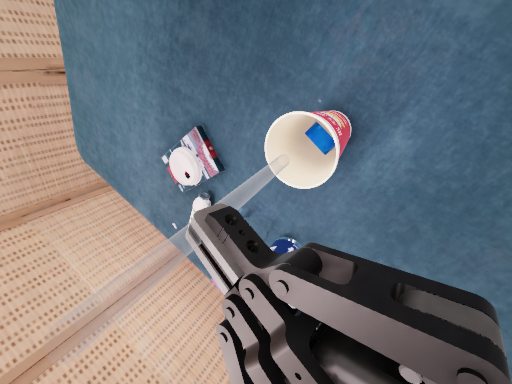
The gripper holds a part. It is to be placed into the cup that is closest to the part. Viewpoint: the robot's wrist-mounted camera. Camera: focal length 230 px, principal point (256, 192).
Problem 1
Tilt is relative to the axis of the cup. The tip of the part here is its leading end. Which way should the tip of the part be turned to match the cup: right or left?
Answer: Right
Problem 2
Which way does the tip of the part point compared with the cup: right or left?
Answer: Left
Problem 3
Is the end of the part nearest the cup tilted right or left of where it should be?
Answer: left
